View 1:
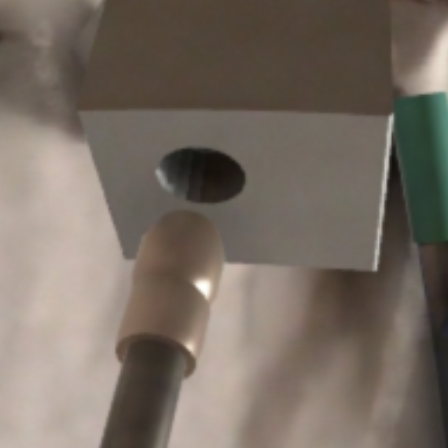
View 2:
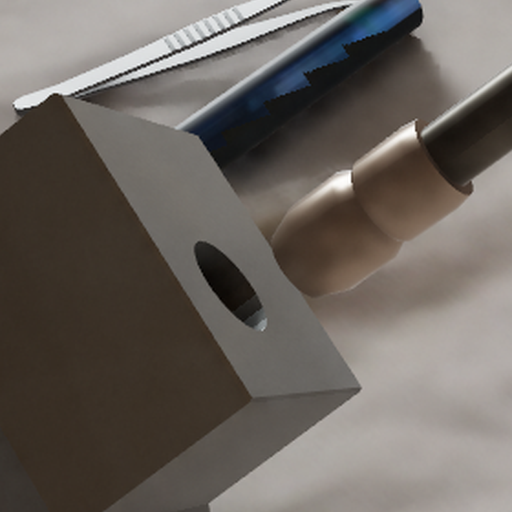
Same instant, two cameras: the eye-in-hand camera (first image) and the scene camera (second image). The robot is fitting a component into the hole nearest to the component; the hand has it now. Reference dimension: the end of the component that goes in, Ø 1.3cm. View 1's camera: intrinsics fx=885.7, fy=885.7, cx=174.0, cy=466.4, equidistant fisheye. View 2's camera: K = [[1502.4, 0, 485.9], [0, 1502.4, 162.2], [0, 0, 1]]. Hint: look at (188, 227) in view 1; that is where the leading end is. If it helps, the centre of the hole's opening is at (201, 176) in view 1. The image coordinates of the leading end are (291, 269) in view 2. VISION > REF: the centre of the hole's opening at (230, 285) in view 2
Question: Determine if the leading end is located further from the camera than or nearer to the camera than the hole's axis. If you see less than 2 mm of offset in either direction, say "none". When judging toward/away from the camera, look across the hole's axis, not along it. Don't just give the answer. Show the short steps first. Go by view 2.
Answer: View 2: leading end at (291, 269), hole at (230, 285)
View 1: leading end at (188, 227), hole at (201, 176)
Let g be the gap along the axis, d the offset away from view 2's camera, and s the offset downward in view 2
s ≈ 3.1 mm
In view 2 it looks 7.3 mm out along the axis: 0.95 g + 0.31 d = 7.3
In view 1 it looks -0.7 mm across the axis (right is positive): 0.45 d - 0.89 s = -0.7
Solving: g = 6.2 mm, d = 4.6 mm
Answer: Further

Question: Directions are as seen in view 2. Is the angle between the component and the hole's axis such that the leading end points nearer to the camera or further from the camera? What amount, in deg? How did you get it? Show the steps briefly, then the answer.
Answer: If it were straight, the component would be seen about 74° from end-on
It's seen about 66° from end-on
Its back end leans 74 - 66 = 8° nearer to the camera, so its leading end points further from the camera
Answer: Further, 8°

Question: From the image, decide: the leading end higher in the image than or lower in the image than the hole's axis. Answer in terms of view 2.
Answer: Lower

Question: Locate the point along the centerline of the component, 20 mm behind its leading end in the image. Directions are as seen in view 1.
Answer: (163, 326)

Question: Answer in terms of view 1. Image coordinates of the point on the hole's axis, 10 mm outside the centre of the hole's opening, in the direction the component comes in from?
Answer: (193, 227)

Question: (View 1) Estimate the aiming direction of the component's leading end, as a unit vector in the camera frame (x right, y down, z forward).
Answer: [0.19, -0.87, 0.46]

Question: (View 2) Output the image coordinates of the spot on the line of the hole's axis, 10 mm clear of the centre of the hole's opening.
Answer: (292, 238)

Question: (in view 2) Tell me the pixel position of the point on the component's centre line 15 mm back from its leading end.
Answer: (379, 205)

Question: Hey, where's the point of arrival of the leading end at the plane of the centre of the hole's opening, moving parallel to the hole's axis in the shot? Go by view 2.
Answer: (254, 298)

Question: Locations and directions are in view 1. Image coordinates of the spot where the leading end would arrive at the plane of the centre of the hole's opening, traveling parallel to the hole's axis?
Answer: (193, 196)

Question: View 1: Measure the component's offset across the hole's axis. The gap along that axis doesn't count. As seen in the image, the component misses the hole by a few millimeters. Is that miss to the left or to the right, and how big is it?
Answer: To the left, 0.7 mm

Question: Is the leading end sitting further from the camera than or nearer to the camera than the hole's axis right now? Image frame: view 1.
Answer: Further
